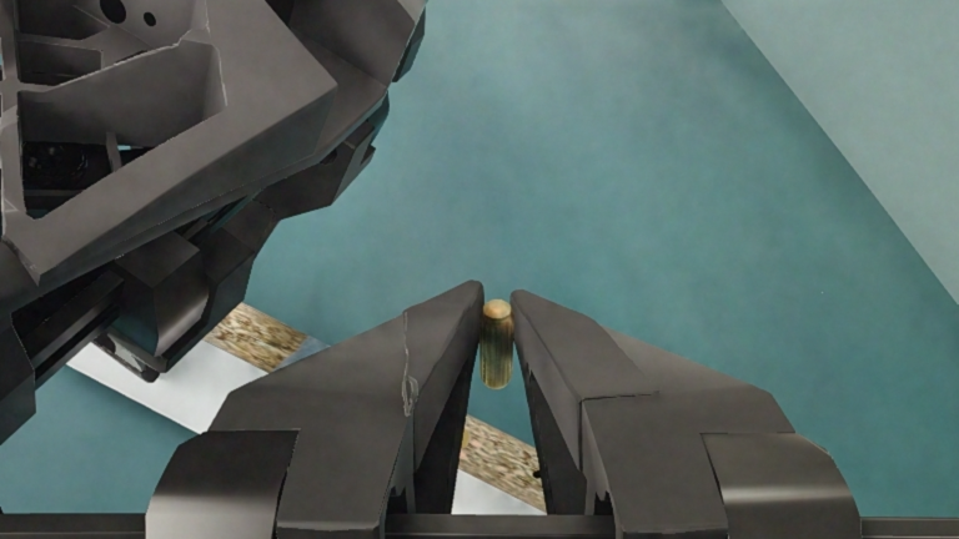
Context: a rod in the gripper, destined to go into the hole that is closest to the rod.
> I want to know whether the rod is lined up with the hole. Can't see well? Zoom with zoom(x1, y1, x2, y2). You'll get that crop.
zoom(360, 270, 580, 490)
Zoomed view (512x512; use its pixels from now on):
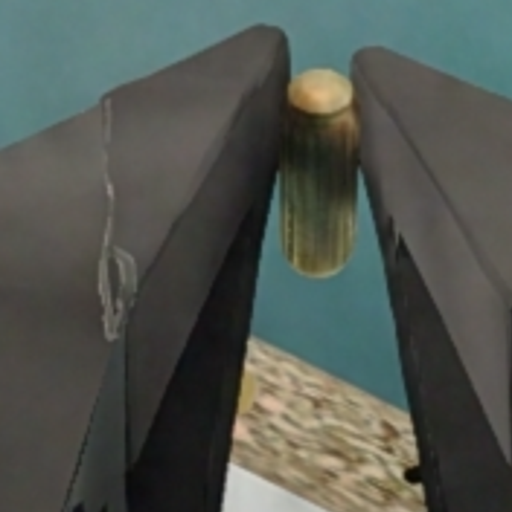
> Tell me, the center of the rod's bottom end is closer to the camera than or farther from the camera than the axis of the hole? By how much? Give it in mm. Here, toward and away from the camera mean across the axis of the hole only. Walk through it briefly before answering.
Lower end at (317, 255), hole at (219, 386)
Gap along the axis ≈ 20.0 mm
Pushed straight in, it lands at (277, 356)
Its miss has a component of 49.7 px farther from the camera
Scale that way ≈ 7.73 px/mm
Offset = 49.7 / 7.73 = 6.4 mm
So: farther, 6.4 mm
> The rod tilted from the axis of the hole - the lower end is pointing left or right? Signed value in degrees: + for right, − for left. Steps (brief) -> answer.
Lower end at (317, 255)
20 mm back along its center line: (319, 124)
If it were straight, that would be at (364, 137)
The difference has a component of 46.4 px left
At about 10.49 px/mm, that's 46.4 / 10.49 = 4.4 mm
Its top leans asin(4.4 / 20) = 13° that way, so its lower end points right
So: 13
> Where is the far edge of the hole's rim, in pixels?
(230, 357)
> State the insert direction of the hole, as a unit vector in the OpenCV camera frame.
[-0.21, 0.67, 0.71]
